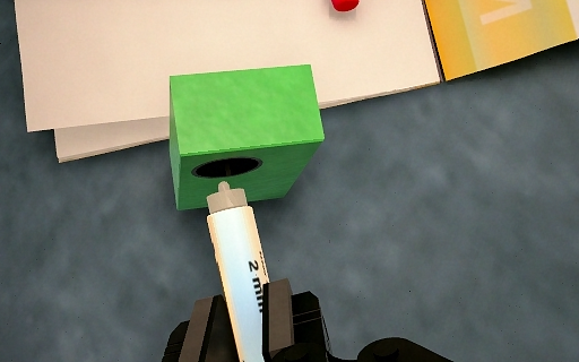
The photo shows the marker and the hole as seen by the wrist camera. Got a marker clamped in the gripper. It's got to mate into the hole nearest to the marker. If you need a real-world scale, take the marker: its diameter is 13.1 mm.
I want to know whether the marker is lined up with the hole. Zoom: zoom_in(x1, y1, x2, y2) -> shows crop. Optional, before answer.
zoom_in(90, 80, 350, 340)
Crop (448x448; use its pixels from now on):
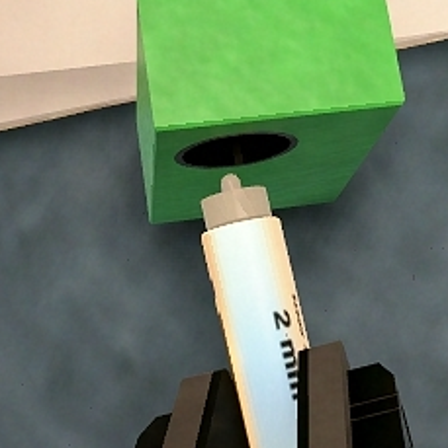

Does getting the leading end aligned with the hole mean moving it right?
yes

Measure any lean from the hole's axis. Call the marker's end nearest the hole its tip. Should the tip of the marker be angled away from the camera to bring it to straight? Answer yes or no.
yes

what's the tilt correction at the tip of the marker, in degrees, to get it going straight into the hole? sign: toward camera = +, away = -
-5°
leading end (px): (228, 174)
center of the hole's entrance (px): (236, 150)
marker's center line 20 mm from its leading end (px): (255, 291)
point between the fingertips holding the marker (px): (278, 433)
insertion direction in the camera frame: [-0.17, -0.96, 0.23]
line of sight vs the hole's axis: 75°
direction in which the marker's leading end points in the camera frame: [-0.23, -0.96, 0.14]
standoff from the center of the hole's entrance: 3.7 mm
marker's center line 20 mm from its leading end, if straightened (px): (246, 292)
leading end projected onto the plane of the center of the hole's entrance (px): (225, 153)
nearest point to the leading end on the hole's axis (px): (240, 172)
